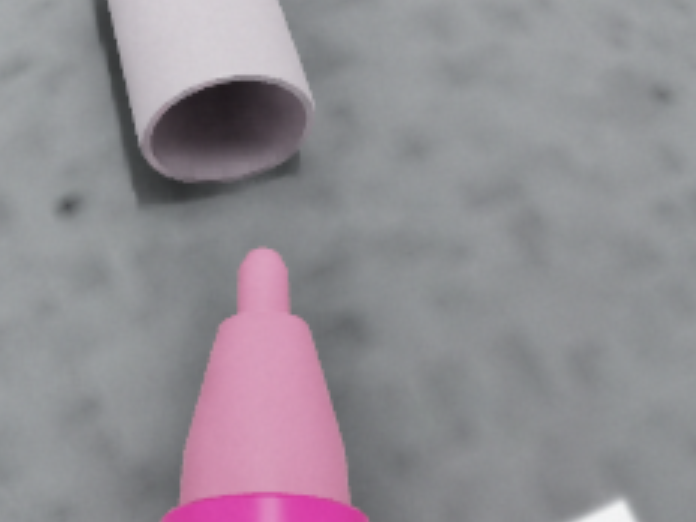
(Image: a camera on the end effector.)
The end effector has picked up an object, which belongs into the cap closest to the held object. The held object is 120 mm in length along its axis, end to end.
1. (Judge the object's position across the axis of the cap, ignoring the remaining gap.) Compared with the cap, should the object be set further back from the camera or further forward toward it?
Further back
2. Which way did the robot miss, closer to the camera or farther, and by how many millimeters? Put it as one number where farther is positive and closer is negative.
-2 mm
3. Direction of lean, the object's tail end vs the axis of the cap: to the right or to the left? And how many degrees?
Left, 12°
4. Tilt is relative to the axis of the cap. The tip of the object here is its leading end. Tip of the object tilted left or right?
Right
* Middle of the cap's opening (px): [229, 132]
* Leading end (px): [262, 256]
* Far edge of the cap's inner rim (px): [241, 175]
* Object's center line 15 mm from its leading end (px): [264, 424]
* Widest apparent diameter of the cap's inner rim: 159 px
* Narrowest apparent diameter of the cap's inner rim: 94 px
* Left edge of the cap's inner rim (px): [152, 153]
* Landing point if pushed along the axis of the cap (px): [225, 120]
